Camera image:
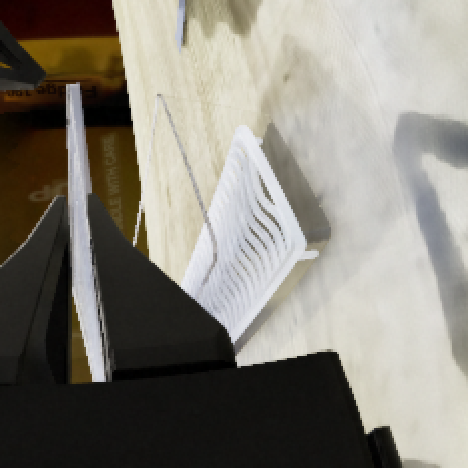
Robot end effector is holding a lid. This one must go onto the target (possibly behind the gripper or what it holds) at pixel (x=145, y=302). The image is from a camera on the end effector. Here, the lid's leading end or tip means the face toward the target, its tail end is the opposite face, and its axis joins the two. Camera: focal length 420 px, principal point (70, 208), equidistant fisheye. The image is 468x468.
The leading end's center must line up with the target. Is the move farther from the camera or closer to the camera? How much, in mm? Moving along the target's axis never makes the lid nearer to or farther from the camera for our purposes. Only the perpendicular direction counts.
Can't tell exactly from this view: somewhere between 8.0 mm farther and 38.0 mm farther. A closer look or another angle would help.
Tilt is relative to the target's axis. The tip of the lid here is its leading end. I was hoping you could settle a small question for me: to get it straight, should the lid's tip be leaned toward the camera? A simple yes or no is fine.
No
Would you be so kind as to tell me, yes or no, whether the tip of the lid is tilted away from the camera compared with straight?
No
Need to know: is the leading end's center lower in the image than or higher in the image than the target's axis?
Lower
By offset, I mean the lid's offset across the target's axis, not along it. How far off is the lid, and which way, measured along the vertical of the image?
5.2 mm toward the bottom
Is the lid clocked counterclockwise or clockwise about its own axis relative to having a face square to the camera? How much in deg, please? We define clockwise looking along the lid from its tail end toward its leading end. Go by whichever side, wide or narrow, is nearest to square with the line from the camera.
Counterclockwise, 25 degrees
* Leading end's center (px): (102, 313)
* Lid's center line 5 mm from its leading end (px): (95, 314)
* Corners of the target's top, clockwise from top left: (157, 87), (218, 254), (132, 415), (119, 317)
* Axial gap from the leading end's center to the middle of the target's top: 31.5 mm
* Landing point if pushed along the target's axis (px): (149, 309)
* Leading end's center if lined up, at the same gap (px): (100, 306)
